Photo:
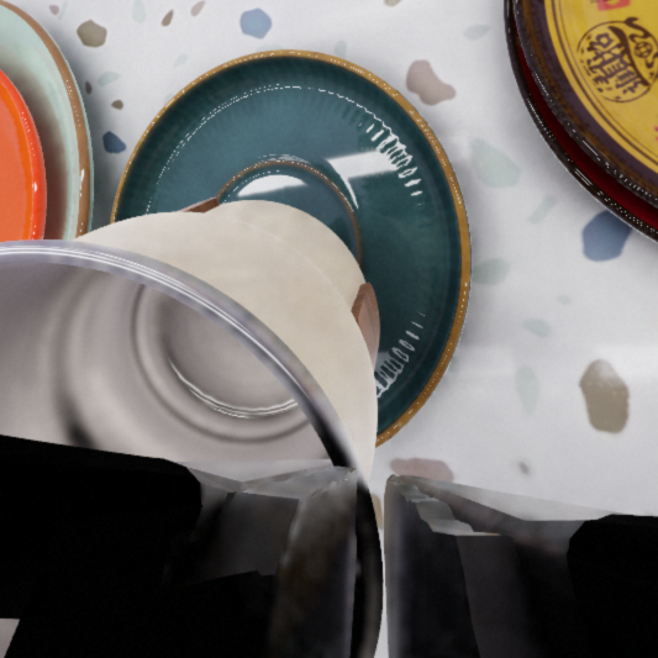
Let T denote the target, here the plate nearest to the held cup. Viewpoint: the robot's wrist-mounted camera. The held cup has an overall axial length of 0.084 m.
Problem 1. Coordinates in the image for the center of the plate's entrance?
(257, 254)

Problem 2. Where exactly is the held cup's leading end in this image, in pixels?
(259, 310)

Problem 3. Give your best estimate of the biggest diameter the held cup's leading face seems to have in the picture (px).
225

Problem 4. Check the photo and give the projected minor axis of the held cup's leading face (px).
208

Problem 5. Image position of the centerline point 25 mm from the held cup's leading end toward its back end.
(228, 348)

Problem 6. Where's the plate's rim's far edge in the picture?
(112, 281)

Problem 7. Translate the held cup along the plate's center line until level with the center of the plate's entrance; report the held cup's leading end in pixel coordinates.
(297, 300)

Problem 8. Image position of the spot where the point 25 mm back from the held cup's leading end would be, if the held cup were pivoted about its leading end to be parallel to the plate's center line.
(201, 325)

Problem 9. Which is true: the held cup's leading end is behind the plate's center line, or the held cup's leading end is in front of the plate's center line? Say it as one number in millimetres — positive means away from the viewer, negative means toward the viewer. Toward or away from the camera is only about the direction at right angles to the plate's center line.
-12

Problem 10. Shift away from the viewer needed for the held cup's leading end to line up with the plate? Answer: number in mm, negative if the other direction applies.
12

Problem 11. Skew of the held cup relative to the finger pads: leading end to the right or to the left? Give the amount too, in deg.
3 degrees right

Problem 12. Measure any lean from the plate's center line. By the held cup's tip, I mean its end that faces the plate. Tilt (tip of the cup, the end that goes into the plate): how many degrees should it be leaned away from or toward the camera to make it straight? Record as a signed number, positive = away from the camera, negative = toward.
-14°

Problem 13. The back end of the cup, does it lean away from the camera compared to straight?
No

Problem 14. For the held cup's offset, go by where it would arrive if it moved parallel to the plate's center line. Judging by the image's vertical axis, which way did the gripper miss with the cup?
Down

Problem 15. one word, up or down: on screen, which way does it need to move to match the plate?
up

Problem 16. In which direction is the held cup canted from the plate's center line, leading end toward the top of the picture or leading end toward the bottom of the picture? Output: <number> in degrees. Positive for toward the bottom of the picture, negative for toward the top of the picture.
-14

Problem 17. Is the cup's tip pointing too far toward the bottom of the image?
No
